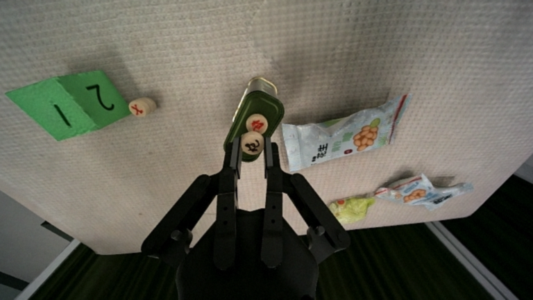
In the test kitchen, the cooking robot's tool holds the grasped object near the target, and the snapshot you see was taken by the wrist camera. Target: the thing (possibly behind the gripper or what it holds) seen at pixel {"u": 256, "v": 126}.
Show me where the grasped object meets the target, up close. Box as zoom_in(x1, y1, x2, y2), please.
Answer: zoom_in(200, 80, 300, 180)
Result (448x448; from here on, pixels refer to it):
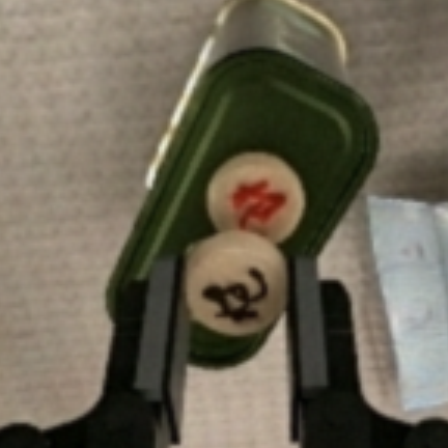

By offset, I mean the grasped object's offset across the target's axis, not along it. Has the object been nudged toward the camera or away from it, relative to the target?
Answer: Away from it

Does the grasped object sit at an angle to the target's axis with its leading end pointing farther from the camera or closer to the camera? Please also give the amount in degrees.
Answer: 0°

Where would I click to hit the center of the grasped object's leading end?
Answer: [237, 272]

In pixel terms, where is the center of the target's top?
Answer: [255, 209]

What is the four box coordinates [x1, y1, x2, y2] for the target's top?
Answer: [209, 166, 300, 250]

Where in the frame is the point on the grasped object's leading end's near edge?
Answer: [239, 228]

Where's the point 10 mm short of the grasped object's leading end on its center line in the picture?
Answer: [236, 294]

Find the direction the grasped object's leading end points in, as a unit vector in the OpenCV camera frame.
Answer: [-0.04, -0.55, 0.83]

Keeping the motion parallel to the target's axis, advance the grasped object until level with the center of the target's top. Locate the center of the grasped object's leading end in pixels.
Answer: [240, 238]

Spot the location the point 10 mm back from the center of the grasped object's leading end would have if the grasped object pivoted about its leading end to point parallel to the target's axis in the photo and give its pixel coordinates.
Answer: [236, 294]
